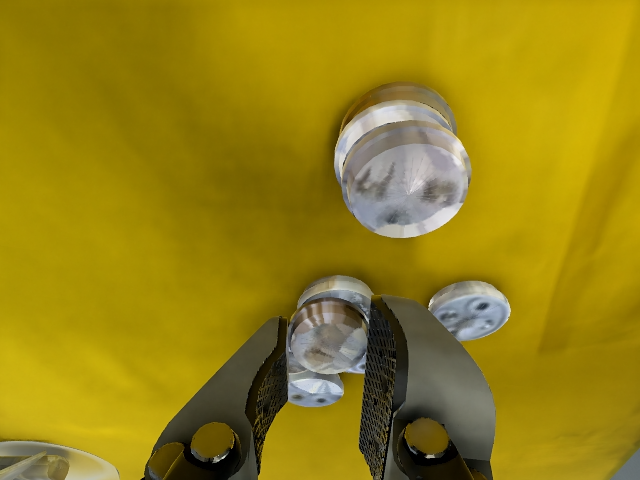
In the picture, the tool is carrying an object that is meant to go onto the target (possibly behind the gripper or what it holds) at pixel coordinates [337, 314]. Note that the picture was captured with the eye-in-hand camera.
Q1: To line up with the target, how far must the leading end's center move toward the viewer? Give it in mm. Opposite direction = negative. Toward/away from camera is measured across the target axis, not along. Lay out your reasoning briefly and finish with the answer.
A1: Leading end at (328, 331), target at (337, 314)
Gap along the axis ≈ 4.1 mm
Pushed straight on, it lands at (328, 320)
Its miss has a component of 5.5 px away from the viewer
Scale that way ≈ 1.86 px/mm
Offset = 5.5 / 1.86 = 3.0 mm
Answer: 3.0

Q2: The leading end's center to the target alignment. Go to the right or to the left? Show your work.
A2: Leading end at (328, 331), target at (337, 314)
Gap along the axis ≈ 4.1 mm
Pushed straight on, it lands at (328, 320)
Its miss has a component of 9.5 px to the left
Scale that way ≈ 3.13 px/mm
Offset = 9.5 / 3.13 = 3.0 mm
Answer: right

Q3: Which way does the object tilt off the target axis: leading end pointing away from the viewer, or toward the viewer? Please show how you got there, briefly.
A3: Leading end at (328, 331)
10 mm back along its center line: (329, 352)
If it were straight, that would be at (329, 359)
The difference has a component of 5.9 px toward the viewer
At about 1.8 px/mm, that's 5.9 / 1.8 = 3.3 mm
Its tail end leans asin(3.3 / 10) = 19° that way, so its leading end points away from the viewer
Answer: away

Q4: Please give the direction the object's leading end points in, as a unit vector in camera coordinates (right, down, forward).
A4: [-0.01, -0.41, 0.91]

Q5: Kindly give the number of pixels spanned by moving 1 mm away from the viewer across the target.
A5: 1.9

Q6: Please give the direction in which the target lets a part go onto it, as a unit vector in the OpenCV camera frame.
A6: [0.00, -0.69, 0.73]

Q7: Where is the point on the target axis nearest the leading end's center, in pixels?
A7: (338, 325)
